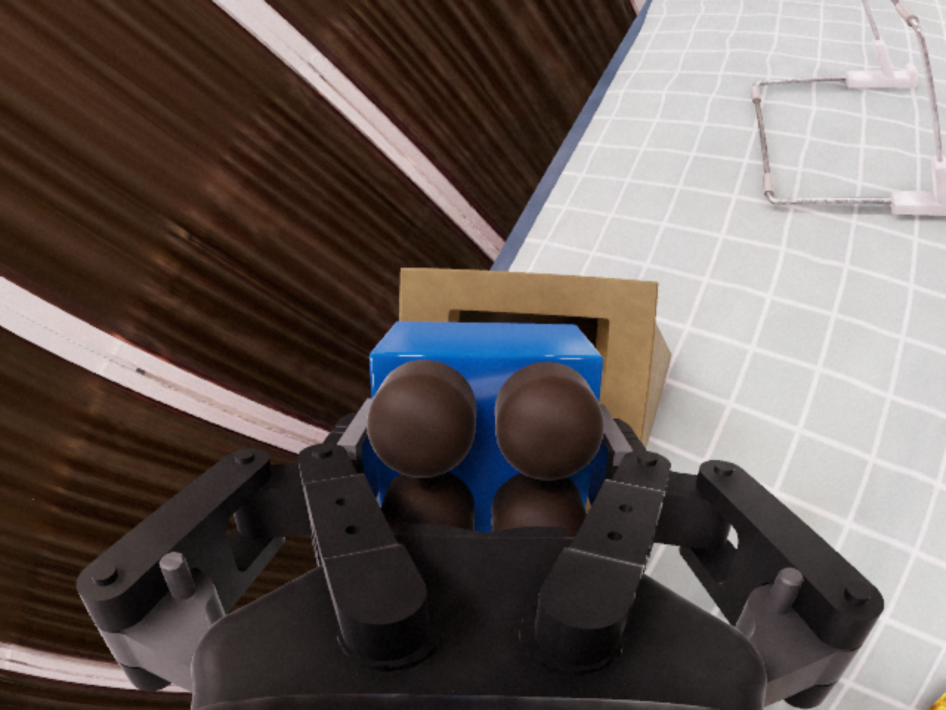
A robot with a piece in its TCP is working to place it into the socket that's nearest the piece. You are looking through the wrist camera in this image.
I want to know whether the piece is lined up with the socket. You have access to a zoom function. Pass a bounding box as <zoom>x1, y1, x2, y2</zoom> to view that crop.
<zoom>260, 240, 650, 630</zoom>
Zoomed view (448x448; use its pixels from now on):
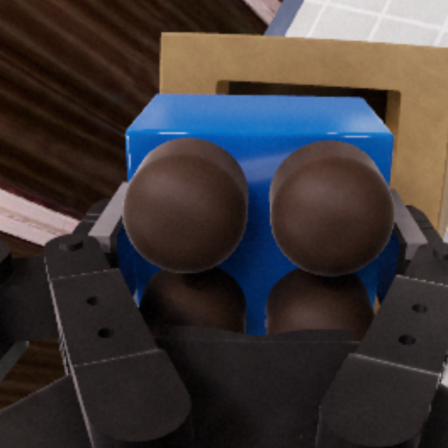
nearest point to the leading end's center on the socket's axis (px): [302, 194]
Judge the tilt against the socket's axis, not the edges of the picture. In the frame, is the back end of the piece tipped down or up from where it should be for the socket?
down
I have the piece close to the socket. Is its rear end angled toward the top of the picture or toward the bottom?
Bottom
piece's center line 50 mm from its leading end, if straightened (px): [237, 256]
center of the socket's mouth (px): [303, 175]
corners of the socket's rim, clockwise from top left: [216, 79], [401, 90], [383, 264], [211, 252]
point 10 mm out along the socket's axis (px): [303, 183]
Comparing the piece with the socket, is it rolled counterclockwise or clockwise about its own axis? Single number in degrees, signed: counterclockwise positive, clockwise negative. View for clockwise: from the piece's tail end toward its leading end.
1.3
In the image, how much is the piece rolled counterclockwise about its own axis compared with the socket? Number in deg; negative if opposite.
1.3
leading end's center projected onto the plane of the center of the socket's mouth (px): [263, 175]
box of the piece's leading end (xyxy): [154, 93, 364, 280]
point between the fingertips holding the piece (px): [257, 220]
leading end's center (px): [257, 193]
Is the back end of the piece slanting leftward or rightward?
It slants rightward.
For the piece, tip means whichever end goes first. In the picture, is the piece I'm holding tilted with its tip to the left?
Yes
